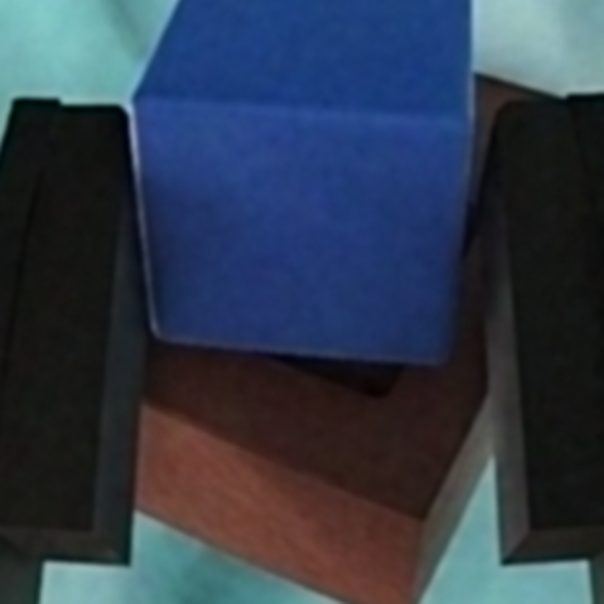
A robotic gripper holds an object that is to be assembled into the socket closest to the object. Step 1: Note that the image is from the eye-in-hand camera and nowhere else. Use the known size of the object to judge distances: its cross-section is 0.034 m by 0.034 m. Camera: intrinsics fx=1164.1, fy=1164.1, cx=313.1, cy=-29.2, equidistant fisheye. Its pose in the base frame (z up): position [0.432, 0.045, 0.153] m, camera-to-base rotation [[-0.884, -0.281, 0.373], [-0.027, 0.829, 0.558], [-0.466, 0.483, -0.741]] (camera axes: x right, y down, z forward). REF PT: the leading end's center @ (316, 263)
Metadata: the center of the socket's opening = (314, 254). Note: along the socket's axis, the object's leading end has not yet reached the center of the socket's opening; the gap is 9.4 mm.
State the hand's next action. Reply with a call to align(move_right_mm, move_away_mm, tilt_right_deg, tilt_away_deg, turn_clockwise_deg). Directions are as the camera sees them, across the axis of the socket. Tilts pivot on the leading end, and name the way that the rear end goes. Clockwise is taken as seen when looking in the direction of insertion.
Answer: align(-0.2, 10.4, 0, -7, 19)
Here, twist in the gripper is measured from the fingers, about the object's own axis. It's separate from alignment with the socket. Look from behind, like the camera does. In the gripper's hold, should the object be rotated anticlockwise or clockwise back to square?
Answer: It should be rotated anticlockwise by 6.1 degrees.
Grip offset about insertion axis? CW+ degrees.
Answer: +6.1°
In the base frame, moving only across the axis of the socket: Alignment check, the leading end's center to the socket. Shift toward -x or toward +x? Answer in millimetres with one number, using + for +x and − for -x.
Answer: 4.9
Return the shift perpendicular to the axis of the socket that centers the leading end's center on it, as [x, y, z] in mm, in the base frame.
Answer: [4.9, 0.1, -9.1]
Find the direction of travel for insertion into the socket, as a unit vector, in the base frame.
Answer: [-0.03, 1.00, 0.00]
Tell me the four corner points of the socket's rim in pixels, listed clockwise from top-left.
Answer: (259, 133), (490, 208), (384, 402), (124, 297)
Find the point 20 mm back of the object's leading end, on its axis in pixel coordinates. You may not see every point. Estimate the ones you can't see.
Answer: (316, 131)
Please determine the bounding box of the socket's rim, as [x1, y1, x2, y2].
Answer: [124, 133, 490, 402]
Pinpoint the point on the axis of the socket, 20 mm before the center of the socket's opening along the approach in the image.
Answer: (315, 144)
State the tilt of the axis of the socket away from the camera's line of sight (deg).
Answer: 42.9
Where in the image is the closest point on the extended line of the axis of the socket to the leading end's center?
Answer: (315, 205)
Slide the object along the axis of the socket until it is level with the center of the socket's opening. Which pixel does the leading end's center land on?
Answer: (315, 312)
